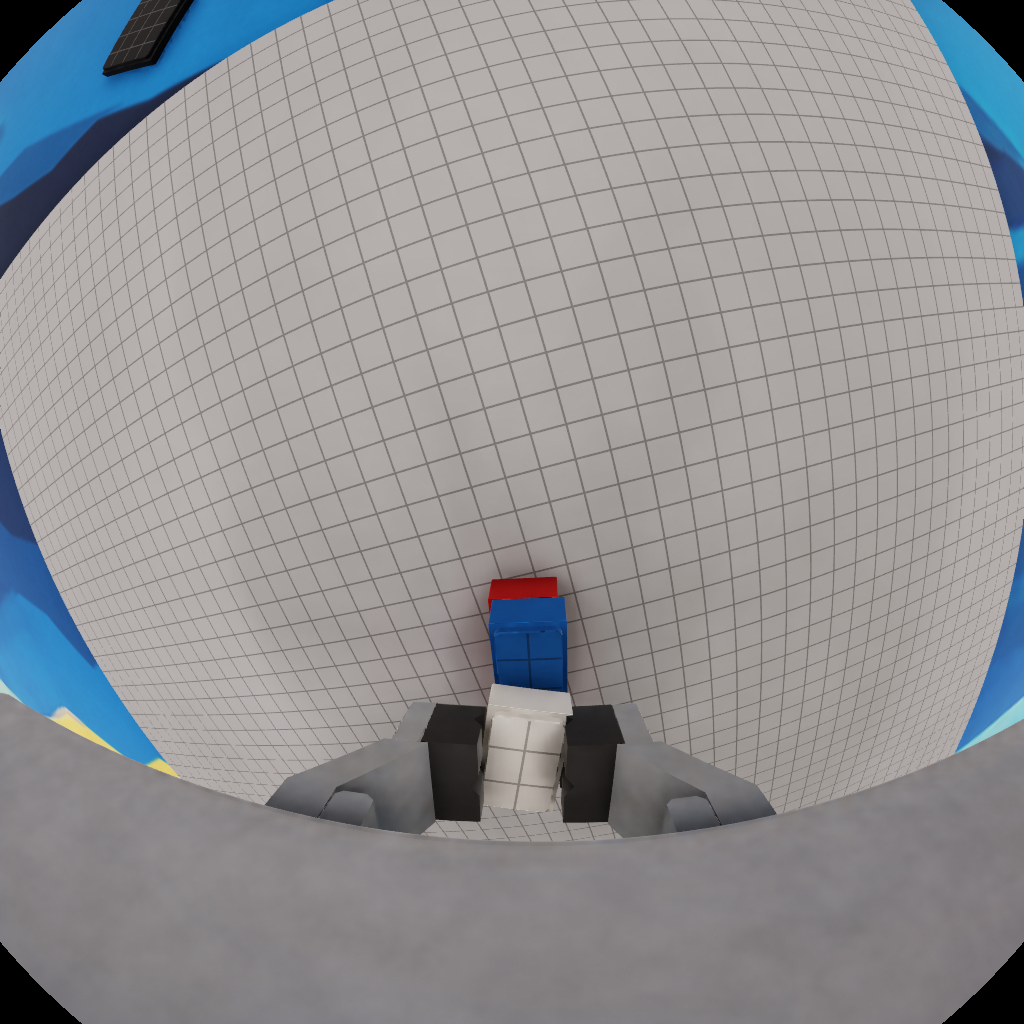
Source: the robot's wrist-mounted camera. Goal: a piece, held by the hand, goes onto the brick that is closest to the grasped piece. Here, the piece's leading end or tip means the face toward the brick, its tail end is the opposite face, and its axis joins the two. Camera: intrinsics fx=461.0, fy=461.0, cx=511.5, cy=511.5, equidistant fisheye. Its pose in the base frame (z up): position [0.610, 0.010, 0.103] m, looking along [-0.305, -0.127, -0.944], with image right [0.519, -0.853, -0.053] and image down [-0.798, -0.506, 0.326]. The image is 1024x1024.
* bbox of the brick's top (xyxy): [492, 630, 564, 777]
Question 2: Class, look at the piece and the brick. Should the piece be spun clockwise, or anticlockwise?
anticlockwise
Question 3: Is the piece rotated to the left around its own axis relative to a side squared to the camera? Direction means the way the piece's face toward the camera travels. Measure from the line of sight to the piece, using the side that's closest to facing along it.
no
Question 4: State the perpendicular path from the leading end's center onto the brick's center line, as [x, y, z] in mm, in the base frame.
[0.7, -1.8, 0.0]
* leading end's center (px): (523,737)
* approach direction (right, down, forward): [0.05, -0.33, 0.94]
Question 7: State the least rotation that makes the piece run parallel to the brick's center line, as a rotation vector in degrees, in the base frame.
[8, -14, 0]
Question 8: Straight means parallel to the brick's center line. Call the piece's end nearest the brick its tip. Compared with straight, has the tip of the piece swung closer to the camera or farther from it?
farther
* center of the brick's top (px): (532,715)
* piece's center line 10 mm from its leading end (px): (521,763)
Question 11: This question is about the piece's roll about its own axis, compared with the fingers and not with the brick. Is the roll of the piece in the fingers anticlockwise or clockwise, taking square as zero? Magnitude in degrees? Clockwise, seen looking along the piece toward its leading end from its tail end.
clockwise, 8°
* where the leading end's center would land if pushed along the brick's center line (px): (524,714)
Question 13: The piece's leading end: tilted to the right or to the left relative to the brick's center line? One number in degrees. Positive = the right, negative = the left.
0
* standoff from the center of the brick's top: 7 mm
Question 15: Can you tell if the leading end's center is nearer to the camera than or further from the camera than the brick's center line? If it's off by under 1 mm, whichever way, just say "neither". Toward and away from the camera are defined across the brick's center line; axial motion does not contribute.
neither
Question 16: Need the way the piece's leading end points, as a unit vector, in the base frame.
[-0.25, -0.14, -0.96]
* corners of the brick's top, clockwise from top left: (492,632), (563,630), (564,776), (509,777)
